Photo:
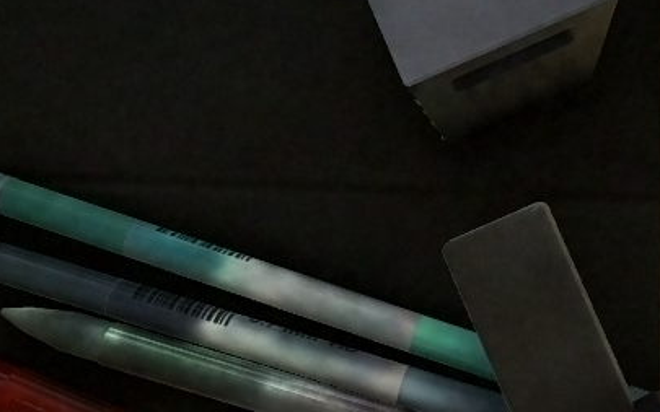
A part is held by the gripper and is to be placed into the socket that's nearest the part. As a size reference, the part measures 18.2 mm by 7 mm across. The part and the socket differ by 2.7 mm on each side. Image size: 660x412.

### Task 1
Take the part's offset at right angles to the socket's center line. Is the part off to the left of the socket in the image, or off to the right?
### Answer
It's off to the left.
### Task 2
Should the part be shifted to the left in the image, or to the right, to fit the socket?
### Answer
It should be shifted to the right.
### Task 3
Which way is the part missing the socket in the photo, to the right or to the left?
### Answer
It's missing it to the left.
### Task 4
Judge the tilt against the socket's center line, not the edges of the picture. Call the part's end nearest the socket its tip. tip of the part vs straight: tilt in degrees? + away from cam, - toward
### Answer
-5°
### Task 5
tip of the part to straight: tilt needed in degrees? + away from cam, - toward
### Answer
+5°
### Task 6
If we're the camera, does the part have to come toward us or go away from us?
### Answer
away from us
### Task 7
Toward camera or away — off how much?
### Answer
6.3 mm toward the camera.
